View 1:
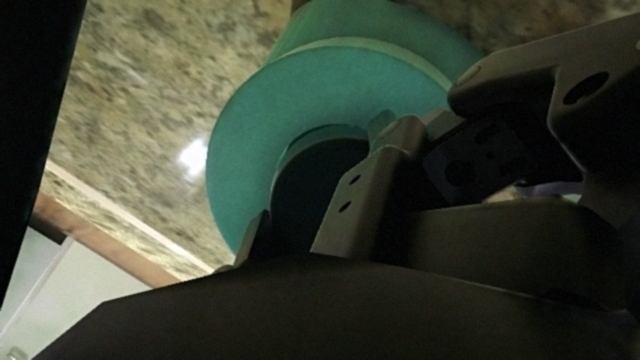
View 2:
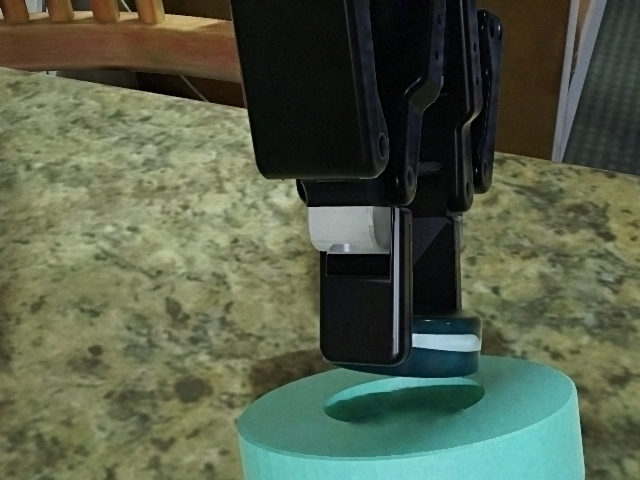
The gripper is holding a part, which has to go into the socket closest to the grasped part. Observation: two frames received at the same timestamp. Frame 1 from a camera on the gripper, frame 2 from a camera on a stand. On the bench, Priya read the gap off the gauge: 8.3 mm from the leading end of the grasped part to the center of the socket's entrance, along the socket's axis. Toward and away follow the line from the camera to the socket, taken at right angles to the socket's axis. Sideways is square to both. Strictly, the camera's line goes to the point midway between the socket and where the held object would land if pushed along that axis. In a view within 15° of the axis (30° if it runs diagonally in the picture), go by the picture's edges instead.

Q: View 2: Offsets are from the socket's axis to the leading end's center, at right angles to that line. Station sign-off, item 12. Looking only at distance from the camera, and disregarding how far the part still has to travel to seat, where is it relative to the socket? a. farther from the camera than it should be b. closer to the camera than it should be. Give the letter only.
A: a
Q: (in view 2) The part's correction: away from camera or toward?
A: Toward the camera.
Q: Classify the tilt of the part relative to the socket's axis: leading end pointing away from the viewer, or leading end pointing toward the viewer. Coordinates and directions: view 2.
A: Toward
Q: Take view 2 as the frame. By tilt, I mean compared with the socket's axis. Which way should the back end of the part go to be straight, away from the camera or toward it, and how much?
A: Toward the camera, 5 degrees.
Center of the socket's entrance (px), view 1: [340, 190]
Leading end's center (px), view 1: [341, 192]
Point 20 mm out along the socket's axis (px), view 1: [329, 215]
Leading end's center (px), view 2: [400, 363]
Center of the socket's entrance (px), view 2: [403, 398]
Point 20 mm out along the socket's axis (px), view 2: [394, 322]
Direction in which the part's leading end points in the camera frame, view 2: [-0.06, 1.00, 0.03]
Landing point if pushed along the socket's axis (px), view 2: [404, 394]
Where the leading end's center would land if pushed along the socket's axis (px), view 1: [345, 183]
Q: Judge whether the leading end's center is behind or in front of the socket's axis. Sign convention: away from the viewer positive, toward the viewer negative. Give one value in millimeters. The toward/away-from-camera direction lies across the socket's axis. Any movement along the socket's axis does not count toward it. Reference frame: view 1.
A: -2.9
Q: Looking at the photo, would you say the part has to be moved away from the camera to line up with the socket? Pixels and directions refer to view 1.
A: Yes
